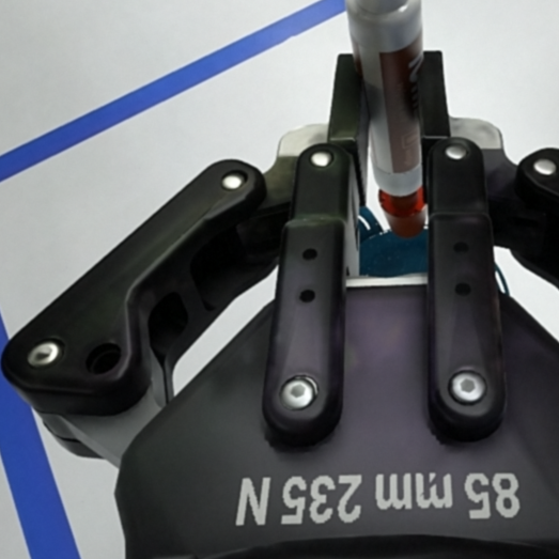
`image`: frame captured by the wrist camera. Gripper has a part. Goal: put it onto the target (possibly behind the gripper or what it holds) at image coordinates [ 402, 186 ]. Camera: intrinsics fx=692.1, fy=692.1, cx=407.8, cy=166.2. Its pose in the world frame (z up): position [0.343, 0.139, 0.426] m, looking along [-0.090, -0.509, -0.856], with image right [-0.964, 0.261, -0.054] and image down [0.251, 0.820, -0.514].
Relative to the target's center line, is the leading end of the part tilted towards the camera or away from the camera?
away
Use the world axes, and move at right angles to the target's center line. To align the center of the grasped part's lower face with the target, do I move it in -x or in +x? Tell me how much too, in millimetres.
0 mm
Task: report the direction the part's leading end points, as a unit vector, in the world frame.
[0.00, -0.08, -1.00]
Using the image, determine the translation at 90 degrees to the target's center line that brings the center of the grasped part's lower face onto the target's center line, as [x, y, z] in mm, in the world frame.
[-0.4, 0.0, 0.0]
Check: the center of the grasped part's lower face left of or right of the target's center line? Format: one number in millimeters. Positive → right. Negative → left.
0
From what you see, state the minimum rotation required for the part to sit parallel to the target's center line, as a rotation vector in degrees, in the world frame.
[5, 0, 0]
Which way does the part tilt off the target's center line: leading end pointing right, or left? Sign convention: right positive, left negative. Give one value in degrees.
-1
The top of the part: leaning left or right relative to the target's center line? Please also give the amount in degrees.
right, 1°
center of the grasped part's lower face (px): (399, 172)
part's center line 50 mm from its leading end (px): (392, 93)
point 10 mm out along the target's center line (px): (401, 172)
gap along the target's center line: 10 mm
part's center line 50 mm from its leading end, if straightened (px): (388, 81)
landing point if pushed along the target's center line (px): (401, 186)
